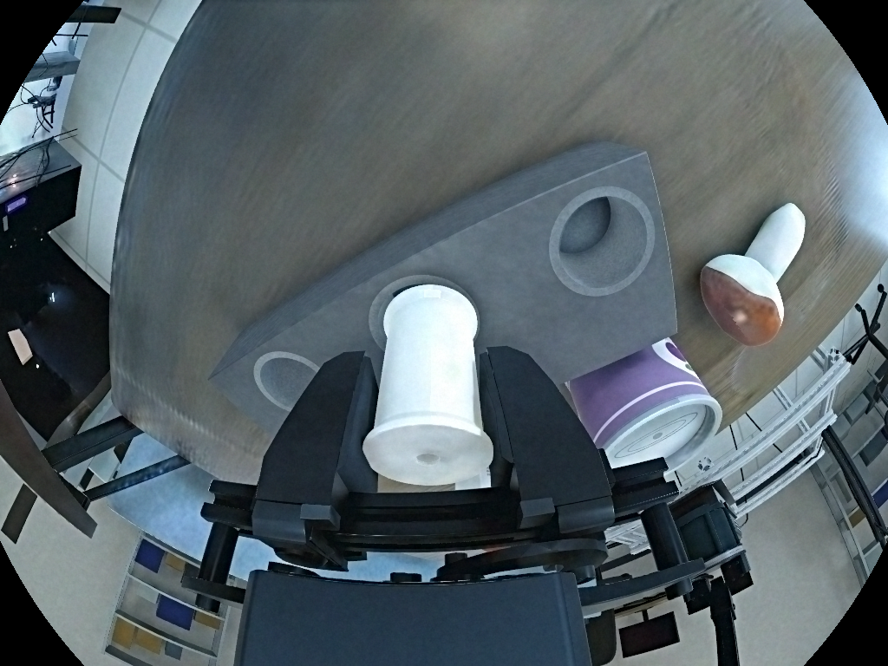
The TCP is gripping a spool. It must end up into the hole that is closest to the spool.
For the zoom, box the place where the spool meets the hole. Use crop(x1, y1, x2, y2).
crop(270, 190, 540, 460)
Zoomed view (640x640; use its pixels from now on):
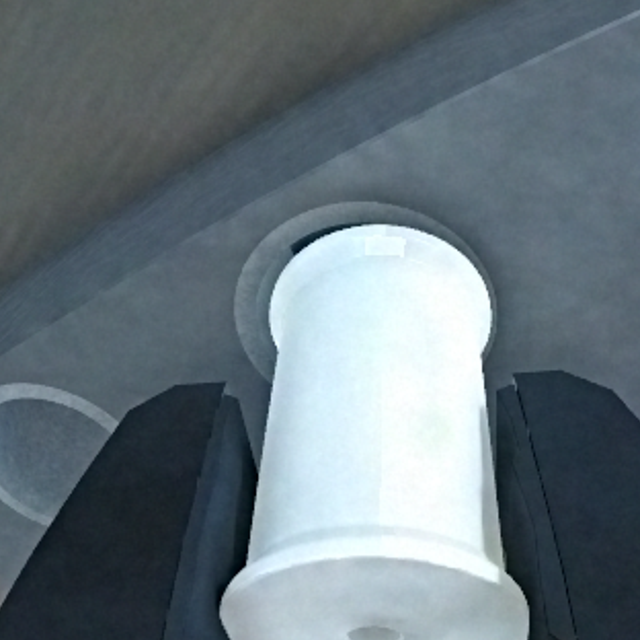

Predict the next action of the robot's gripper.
Swing the spool's rear end 5° toward the camera, pivoting on its leading end. Shift the spool 2.1 mm left and 3.0 mm away from the camera. Then guide it straight in.

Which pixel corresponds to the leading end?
(380, 316)

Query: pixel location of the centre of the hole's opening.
(364, 321)

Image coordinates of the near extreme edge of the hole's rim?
(372, 223)

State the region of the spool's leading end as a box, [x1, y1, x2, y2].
[270, 223, 489, 395]

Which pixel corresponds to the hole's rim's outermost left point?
(255, 312)

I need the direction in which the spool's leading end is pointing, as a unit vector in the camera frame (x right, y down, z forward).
[-0.02, -0.65, 0.76]

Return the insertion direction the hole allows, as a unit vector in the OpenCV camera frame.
[0.01, -0.59, 0.81]

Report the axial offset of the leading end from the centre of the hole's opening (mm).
3.0 mm

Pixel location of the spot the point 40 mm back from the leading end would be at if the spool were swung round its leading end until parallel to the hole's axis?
(365, 552)
